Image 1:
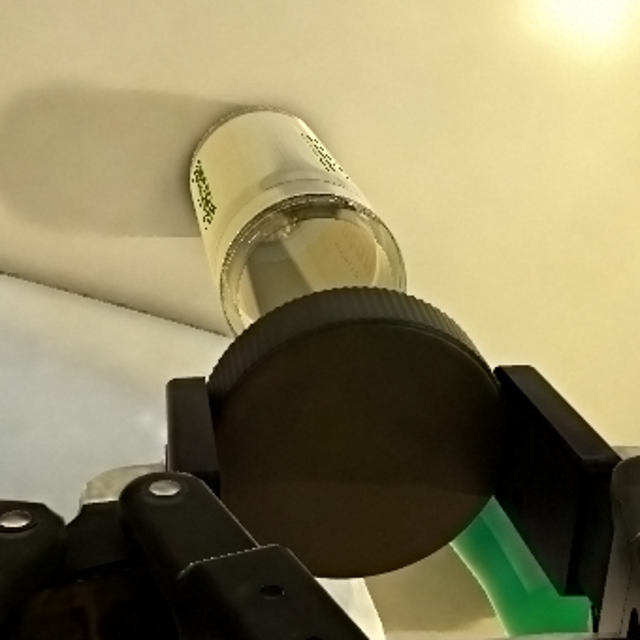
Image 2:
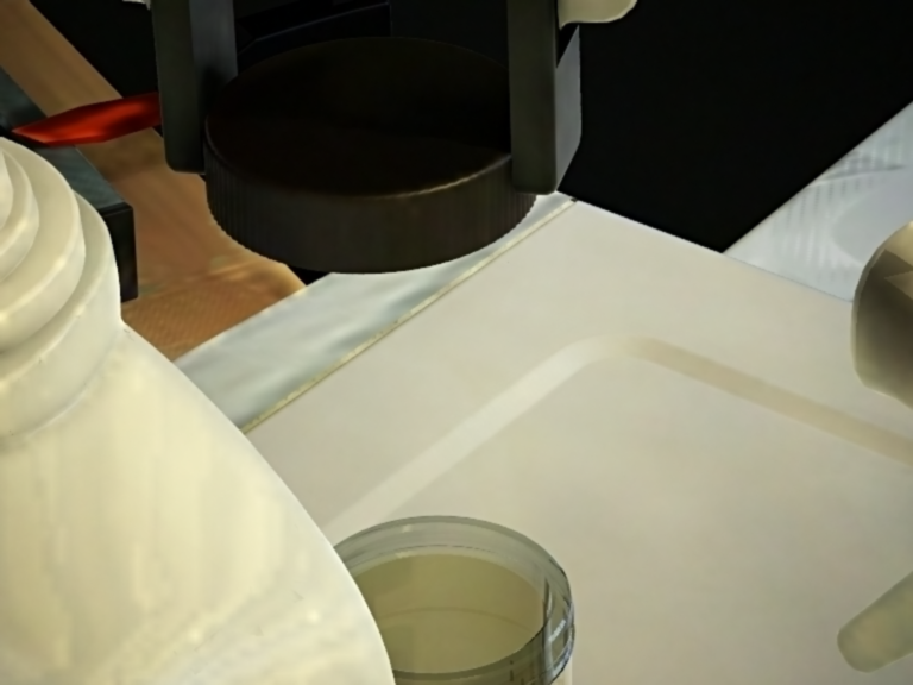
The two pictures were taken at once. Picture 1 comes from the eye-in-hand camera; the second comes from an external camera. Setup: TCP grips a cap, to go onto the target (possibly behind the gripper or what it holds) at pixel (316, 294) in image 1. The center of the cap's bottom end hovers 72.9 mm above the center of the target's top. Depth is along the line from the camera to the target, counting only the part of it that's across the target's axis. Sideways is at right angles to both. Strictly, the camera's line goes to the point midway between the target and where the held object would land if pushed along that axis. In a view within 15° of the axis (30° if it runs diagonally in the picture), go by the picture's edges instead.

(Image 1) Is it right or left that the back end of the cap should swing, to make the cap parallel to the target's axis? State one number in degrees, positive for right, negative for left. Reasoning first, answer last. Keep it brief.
Leading end at [342, 420]
10 mm back along its center line: [354, 450]
If it were straight, that would be at [355, 450]
The difference has a component of 0.9 px left
At about 6.06 px/mm, that's 0.9 / 6.06 = 0.1 mm
Its back end leans asin(0.1 / 10) = 1° that way, so its leading end points right
=> 1

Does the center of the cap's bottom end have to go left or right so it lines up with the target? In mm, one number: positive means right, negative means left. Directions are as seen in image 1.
5.8

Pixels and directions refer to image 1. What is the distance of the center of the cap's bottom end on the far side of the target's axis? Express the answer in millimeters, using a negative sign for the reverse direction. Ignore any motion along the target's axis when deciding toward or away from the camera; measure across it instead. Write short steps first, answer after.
Image 1: leading end at [342, 420], target at [316, 294]
Image 2: leading end at [373, 186], target at [435, 594]
Let g be the gap along the axis, d the offset away from image 1's camera, and s the offset to the right in image 1
s ≈ -5.8 mm
In image 1 it looks 21.9 mm out along the axis: 0.43 g + 0.9 d + 0.03 s = 21.9
In image 2 it looks 62.8 mm out along the axis: 0.79 g - 0.61 d + 0.12 s = 62.8
Solving: g = 72.5 mm, d = -10.1 mm
=> -10.1
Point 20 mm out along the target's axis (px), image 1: [333, 328]
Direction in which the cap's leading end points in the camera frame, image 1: [-0.05, -0.47, 0.88]
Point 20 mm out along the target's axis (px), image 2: [432, 496]
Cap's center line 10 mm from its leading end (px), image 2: [370, 129]
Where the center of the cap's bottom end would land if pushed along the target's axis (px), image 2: [388, 563]
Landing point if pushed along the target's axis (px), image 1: [278, 269]

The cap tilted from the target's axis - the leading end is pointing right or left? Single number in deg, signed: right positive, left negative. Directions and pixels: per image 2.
1

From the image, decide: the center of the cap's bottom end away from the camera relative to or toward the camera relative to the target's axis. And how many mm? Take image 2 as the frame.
Away, 9.0 mm

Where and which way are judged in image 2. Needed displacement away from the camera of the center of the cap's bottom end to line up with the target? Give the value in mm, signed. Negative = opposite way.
-9.0
